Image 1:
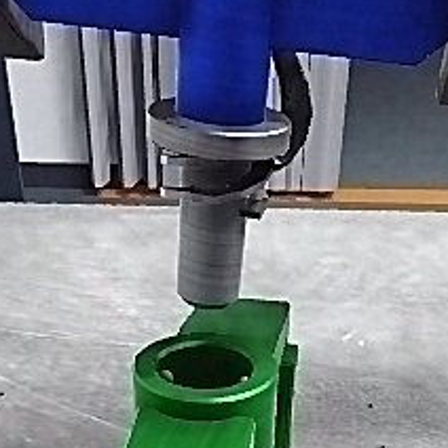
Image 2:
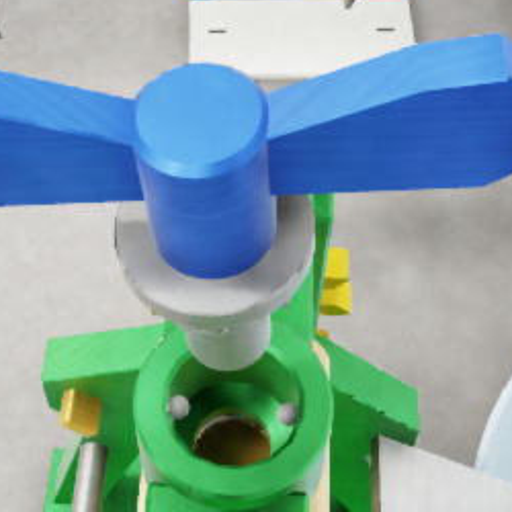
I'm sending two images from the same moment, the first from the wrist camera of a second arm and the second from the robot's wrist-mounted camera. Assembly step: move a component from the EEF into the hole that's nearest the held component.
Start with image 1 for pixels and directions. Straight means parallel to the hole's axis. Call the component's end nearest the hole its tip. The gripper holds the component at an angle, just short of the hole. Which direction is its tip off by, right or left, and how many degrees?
Left, 4 degrees

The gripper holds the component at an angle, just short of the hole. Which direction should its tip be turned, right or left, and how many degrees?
Right, 4 degrees

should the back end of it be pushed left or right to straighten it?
left

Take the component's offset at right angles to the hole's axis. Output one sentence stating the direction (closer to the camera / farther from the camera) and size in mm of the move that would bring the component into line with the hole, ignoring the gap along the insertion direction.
Move it 3.3 mm farther from the camera.
